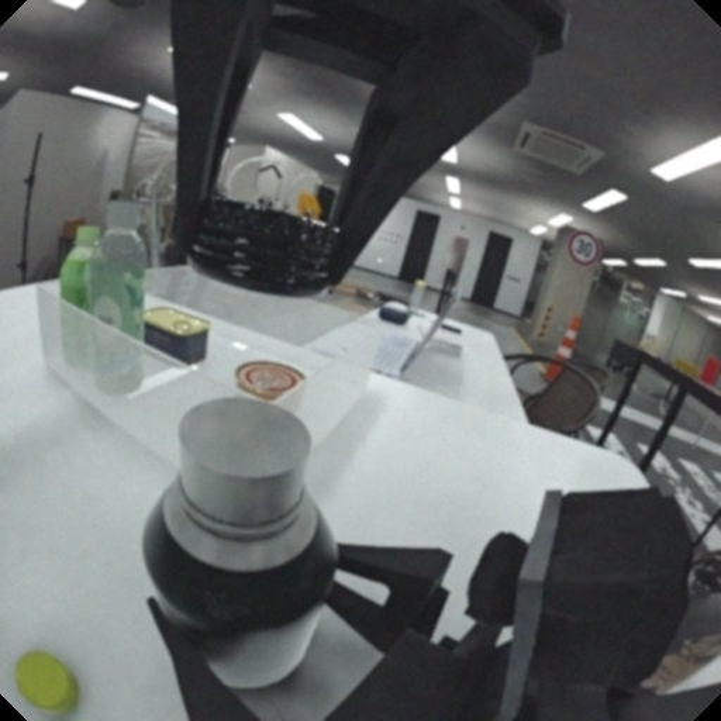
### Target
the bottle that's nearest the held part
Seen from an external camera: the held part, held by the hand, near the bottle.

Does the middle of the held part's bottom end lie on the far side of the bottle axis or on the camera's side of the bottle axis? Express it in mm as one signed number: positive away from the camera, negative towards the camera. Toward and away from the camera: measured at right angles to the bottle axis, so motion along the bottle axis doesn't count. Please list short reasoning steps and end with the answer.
Lower end at (256, 278), bottle at (245, 430)
Gap along the axis ≈ 33.7 mm
Pushed straight on, it lands at (241, 389)
Its miss has a component of 40.3 px away from the camera
Scale that way ≈ 1.89 px/mm
Offset = 40.3 / 1.89 = 21.3 mm
=> 21.3

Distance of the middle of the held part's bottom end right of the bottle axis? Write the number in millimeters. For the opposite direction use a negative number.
-2.1
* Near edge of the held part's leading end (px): (252, 293)
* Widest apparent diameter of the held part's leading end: 140 px
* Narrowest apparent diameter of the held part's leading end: 26 px
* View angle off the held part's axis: 80 degrees
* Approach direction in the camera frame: [-0.24, 0.91, 0.34]
